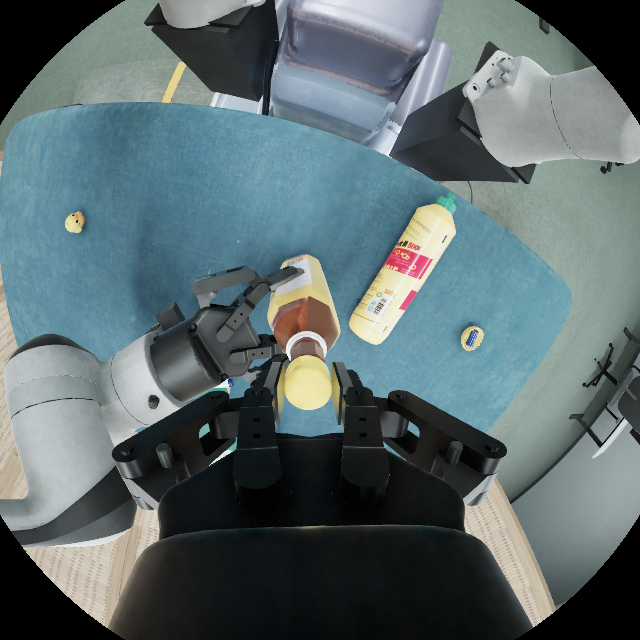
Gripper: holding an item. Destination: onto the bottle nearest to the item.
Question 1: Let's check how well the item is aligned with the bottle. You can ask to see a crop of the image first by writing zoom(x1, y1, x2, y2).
zoom(260, 320, 360, 420)
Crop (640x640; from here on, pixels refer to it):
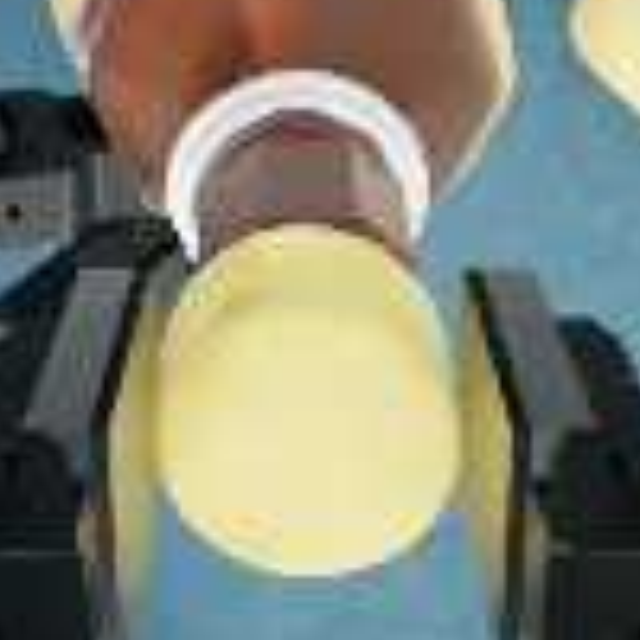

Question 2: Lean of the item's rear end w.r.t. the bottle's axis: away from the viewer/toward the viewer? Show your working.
If it were straight, the item would be seen about 40° from end-on
It's seen about 25° from end-on
Its rear end leans 40 - 25 = 15° toward the viewer, so its leading end points away from the viewer
So: toward

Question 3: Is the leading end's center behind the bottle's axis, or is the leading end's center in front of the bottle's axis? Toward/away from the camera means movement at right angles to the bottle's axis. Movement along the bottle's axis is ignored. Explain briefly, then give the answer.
Leading end at (310, 359), bottle at (304, 300)
Gap along the axis ≈ 6.7 mm
Pushed straight on, it lands at (307, 319)
Its miss has a component of 18.6 px away from the viewer
Scale that way ≈ 7.48 px/mm
Offset = 18.6 / 7.48 = 2.5 mm
So: behind

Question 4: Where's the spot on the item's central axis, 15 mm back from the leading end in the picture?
(313, 426)

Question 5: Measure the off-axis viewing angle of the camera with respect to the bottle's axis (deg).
37°

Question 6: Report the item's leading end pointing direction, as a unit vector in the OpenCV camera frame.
[-0.06, -0.21, 0.97]
